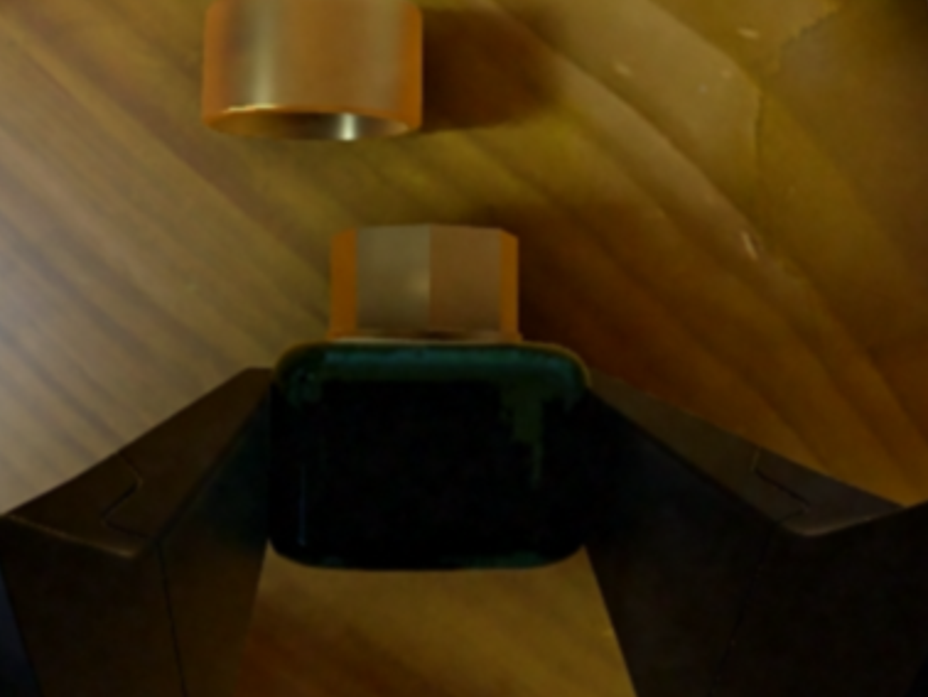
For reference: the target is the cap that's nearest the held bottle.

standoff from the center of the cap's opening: 15 mm
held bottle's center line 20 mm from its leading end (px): (422,380)
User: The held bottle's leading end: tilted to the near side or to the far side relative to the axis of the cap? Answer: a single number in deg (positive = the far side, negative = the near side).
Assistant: 8
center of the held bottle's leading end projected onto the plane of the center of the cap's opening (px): (425,127)
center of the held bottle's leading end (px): (424,234)
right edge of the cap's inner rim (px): (408,128)
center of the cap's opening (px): (311,127)
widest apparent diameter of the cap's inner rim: 192 px
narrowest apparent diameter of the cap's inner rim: 27 px
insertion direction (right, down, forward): [0.01, -1.00, -0.06]
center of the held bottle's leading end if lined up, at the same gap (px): (309,232)
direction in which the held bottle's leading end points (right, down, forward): [0.02, -1.00, 0.08]
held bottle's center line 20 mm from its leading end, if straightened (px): (422,378)
